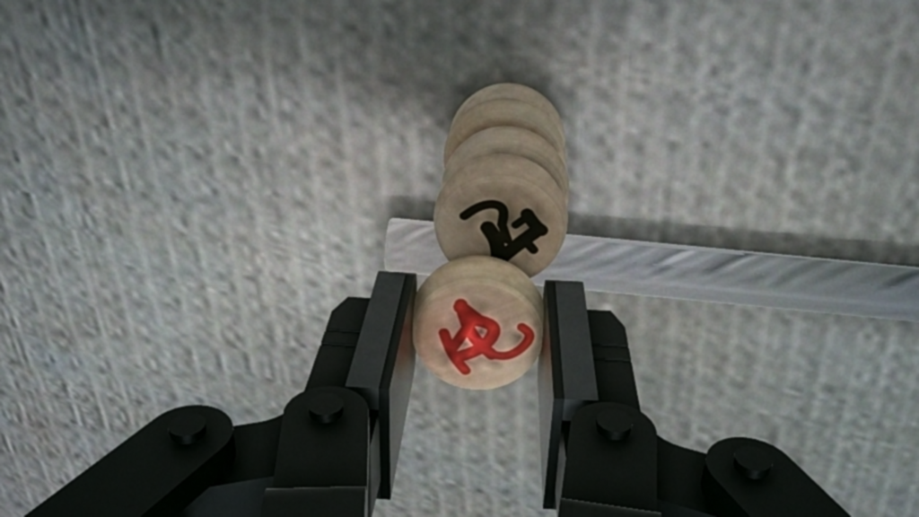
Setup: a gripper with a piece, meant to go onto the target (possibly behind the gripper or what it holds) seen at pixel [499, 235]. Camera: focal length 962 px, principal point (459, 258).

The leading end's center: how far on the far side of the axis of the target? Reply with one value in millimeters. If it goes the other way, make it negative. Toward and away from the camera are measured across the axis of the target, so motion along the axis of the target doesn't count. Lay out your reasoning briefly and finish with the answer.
Leading end at (479, 307), target at (499, 235)
Gap along the axis ≈ 3.8 mm
Pushed straight on, it lands at (480, 295)
Its miss has a component of 61.7 px away from the camera
Scale that way ≈ 4.4 px/mm
Offset = 61.7 / 4.4 = 14.0 mm
Answer: 14.0

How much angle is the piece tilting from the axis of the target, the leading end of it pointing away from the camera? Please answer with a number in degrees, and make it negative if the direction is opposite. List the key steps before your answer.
If it were straight, the piece would be seen about 36° from end-on
It's seen about 31° from end-on
Its tail end leans 36 - 31 = 5° towards the camera, so its leading end points away from the camera
Answer: 5

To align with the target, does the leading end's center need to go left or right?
Right

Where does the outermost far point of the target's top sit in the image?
(495, 287)

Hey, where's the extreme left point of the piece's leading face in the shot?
(417, 302)

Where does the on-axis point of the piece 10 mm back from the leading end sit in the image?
(477, 335)

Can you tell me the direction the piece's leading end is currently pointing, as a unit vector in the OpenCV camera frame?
[0.06, -0.47, 0.88]
